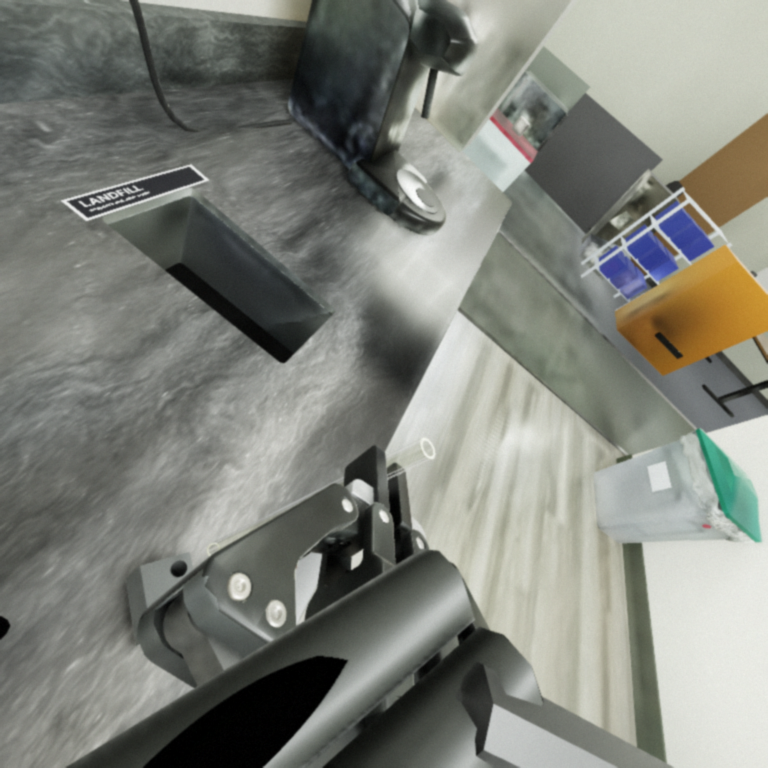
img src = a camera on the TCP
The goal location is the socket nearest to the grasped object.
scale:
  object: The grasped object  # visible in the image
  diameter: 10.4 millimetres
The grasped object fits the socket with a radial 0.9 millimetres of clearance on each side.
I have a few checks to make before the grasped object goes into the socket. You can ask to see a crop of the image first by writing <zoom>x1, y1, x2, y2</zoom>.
<zoom>130, 520, 230, 620</zoom>
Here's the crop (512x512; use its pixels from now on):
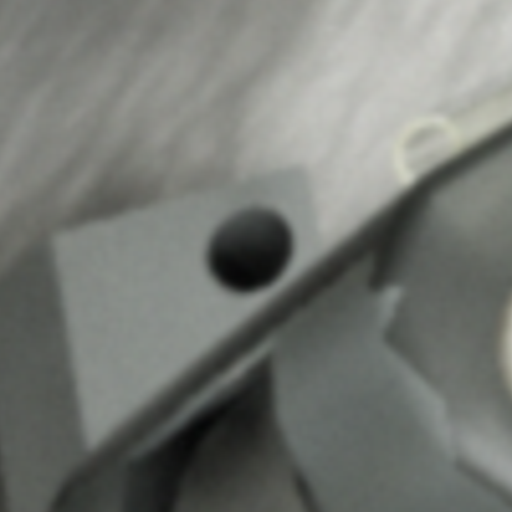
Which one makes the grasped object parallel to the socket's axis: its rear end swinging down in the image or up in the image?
up
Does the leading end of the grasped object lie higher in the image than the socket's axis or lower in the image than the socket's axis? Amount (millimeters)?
3.9 mm higher
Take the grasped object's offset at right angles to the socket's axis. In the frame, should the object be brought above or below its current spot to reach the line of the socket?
Below
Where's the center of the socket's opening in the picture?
(251, 249)
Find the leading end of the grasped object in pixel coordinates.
(427, 153)
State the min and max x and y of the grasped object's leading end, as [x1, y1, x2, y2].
[391, 115, 462, 191]
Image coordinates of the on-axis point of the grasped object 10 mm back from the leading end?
(459, 138)
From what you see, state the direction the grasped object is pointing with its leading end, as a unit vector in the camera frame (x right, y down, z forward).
[-0.71, 0.46, 0.53]
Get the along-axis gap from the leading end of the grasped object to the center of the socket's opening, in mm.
35.2
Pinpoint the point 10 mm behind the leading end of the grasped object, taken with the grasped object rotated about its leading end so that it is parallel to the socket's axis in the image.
(460, 125)
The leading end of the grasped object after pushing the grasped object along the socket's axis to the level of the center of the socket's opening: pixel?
(320, 244)
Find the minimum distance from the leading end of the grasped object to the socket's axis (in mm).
10.0
